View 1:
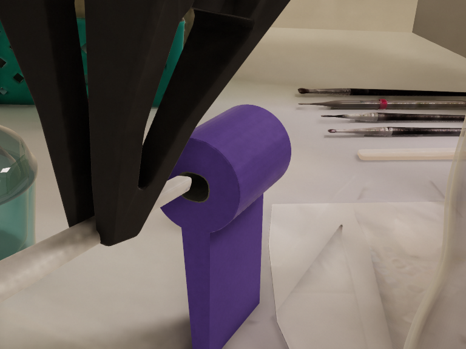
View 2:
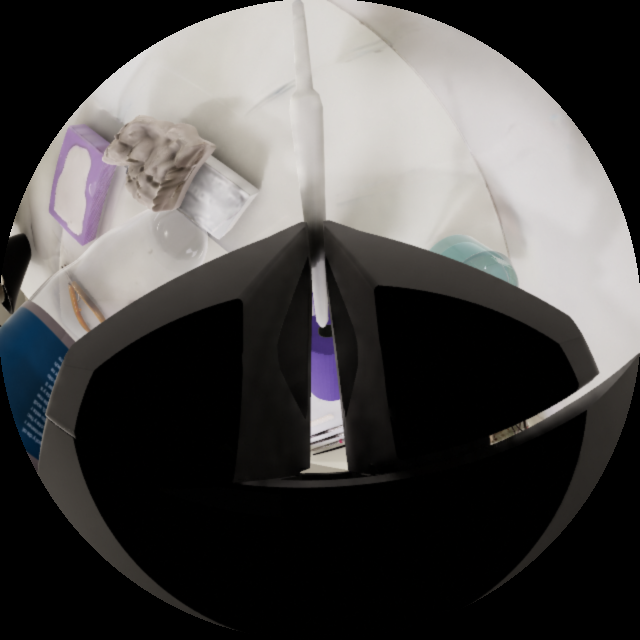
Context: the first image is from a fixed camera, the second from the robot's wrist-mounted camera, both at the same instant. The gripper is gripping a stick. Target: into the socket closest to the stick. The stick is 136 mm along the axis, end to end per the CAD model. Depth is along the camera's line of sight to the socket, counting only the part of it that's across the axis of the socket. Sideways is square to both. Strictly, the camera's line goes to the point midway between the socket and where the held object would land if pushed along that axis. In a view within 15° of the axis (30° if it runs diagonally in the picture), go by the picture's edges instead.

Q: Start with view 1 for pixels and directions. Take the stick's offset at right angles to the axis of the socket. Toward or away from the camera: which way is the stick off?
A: Toward the camera
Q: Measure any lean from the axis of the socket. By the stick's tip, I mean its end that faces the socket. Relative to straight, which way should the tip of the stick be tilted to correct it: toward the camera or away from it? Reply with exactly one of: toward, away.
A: toward
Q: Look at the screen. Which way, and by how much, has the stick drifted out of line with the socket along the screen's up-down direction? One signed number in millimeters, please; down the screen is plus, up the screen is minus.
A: -2.6 mm
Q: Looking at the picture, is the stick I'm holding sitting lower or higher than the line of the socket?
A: higher
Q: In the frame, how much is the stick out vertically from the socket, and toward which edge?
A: 2.6 mm, toward the top edge
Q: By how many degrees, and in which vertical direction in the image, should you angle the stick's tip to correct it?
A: 3° up
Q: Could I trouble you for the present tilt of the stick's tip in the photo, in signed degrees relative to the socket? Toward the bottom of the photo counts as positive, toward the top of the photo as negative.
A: +3°
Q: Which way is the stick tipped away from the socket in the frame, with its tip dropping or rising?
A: dropping
